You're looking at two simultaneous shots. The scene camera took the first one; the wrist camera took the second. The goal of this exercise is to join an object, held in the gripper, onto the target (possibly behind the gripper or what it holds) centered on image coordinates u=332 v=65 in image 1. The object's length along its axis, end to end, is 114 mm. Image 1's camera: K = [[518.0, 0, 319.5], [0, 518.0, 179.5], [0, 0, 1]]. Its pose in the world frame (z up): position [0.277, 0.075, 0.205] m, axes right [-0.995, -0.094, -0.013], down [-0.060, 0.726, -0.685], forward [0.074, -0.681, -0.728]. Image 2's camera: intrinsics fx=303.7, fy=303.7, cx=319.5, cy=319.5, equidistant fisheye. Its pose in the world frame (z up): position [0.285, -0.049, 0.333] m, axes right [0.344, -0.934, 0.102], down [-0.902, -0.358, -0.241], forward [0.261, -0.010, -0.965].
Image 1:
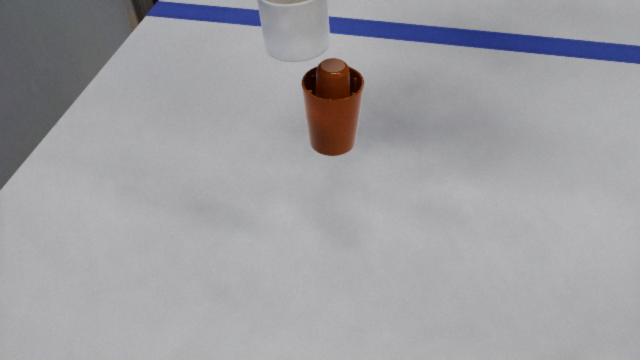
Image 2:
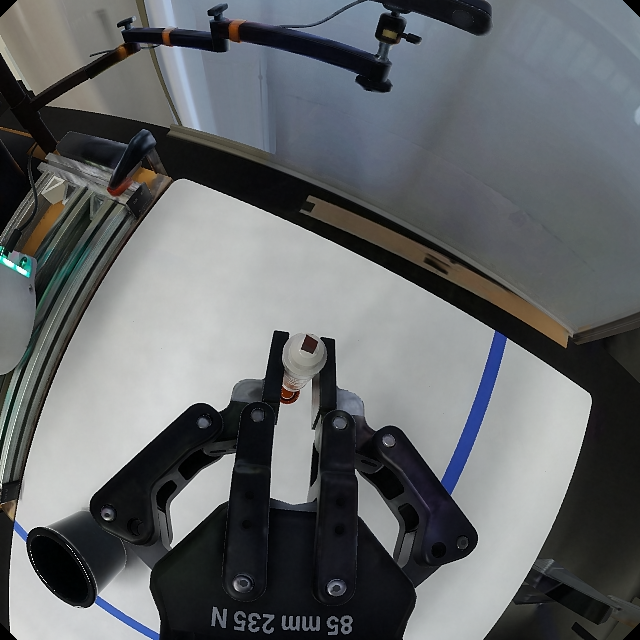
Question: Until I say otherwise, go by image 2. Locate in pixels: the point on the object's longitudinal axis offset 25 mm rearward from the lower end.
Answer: x=295, y=374
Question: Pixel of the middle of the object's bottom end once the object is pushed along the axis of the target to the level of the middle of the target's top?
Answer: x=293, y=378
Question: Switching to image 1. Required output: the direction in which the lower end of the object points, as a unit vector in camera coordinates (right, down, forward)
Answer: [0.07, 0.70, 0.71]
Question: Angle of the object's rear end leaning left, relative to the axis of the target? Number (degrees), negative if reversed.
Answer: 3.2
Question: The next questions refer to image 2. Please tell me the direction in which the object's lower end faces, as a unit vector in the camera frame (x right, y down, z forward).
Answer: [-0.13, 0.29, 0.95]
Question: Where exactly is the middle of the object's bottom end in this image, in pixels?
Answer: x=293, y=378
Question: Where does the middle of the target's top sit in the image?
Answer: x=287, y=391
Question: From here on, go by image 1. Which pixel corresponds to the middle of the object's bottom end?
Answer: x=297, y=44
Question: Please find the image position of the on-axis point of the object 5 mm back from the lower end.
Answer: x=295, y=28
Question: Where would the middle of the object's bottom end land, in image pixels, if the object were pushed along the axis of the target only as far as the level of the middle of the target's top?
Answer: x=298, y=62
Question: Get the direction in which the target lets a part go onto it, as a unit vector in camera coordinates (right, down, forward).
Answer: [0.01, 0.68, 0.73]
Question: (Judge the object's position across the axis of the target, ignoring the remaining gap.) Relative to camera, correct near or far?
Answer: Near
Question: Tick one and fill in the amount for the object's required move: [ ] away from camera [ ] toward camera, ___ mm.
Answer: Toward camera, 2 mm
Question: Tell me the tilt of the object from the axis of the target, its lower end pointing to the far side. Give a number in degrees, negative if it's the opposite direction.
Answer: -1.2
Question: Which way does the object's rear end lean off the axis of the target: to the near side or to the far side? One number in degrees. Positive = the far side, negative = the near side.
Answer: 1.2
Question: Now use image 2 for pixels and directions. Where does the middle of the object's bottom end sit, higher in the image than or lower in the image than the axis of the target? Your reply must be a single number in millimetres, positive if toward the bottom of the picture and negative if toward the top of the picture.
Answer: -9
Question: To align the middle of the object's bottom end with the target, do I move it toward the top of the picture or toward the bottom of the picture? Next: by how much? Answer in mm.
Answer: 9 mm down
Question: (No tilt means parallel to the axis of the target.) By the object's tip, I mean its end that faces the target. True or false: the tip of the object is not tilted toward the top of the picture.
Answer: True
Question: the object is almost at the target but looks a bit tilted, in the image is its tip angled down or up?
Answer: its tip is angled down.
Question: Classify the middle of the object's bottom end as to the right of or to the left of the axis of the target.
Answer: Right
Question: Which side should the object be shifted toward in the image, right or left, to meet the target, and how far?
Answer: Left, 4 mm
